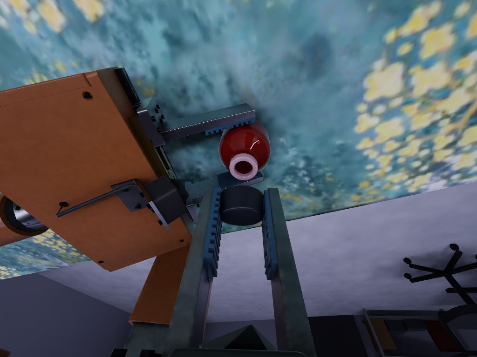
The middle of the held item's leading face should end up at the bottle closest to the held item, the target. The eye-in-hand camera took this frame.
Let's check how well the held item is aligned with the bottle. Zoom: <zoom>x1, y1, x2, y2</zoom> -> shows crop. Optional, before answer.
<zoom>170, 110, 280, 220</zoom>
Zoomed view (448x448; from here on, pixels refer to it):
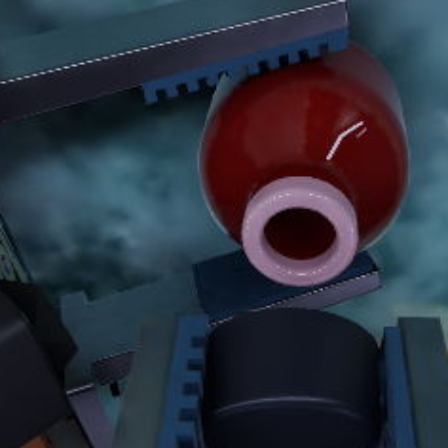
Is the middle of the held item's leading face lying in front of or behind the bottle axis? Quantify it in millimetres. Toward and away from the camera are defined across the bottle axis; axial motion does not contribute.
3.1 mm in front
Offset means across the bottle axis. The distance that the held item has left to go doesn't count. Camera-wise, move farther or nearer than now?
Farther
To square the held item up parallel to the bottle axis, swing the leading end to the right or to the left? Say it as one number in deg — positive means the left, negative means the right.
-2
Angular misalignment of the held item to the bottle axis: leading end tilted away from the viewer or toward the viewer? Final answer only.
Toward
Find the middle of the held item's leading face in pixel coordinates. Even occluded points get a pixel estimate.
(291, 353)
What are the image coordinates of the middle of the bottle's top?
(298, 242)
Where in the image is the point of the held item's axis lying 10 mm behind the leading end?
(290, 416)
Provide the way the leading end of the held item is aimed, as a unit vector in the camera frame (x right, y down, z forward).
[0.03, -0.82, 0.57]
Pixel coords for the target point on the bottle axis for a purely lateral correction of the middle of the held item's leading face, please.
(291, 368)
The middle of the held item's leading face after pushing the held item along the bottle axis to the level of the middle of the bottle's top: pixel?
(299, 229)
